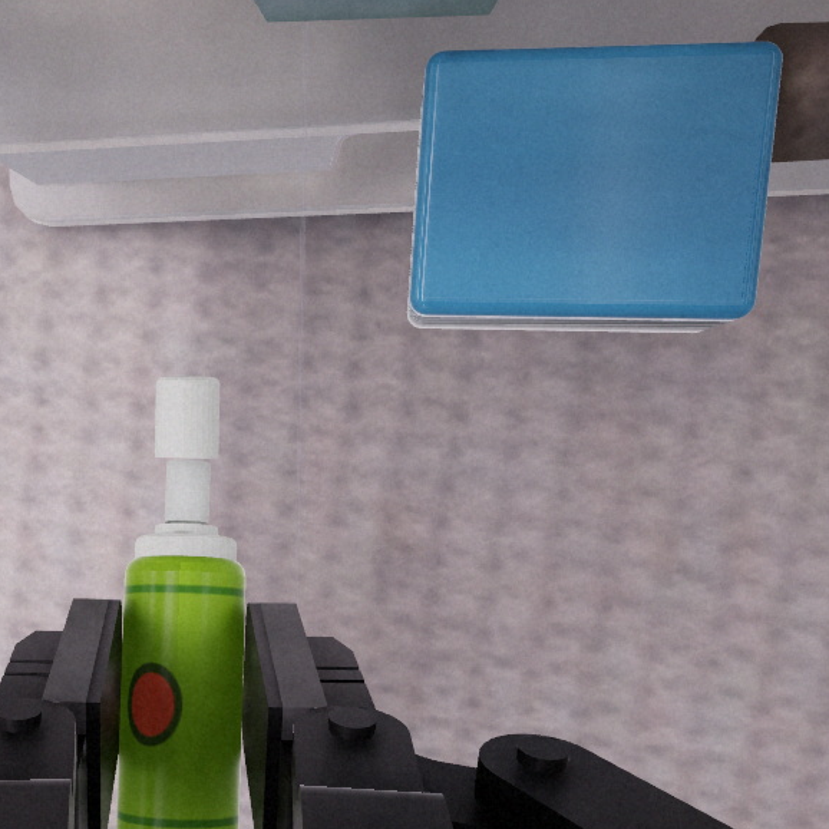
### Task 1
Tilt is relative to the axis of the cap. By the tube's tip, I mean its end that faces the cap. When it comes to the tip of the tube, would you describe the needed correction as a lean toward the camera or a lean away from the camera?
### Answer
Toward
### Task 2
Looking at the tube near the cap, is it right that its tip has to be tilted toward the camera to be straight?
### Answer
Yes
